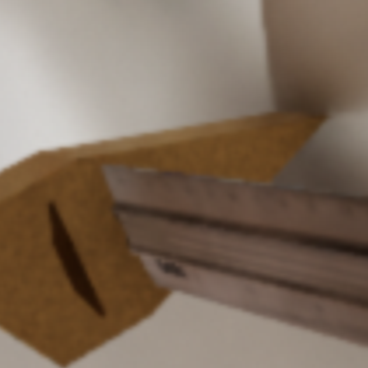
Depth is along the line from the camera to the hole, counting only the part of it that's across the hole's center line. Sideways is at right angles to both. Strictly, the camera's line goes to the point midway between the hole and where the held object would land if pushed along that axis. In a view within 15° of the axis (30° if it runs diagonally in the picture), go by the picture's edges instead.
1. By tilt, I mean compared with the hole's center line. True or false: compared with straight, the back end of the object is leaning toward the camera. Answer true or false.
false

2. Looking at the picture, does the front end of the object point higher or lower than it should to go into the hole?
lower

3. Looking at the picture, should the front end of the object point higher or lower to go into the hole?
higher

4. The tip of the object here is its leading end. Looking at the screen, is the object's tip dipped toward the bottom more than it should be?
Yes

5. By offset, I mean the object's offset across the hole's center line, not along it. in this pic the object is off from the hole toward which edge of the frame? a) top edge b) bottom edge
a

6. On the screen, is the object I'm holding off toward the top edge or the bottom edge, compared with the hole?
top

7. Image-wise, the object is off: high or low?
High
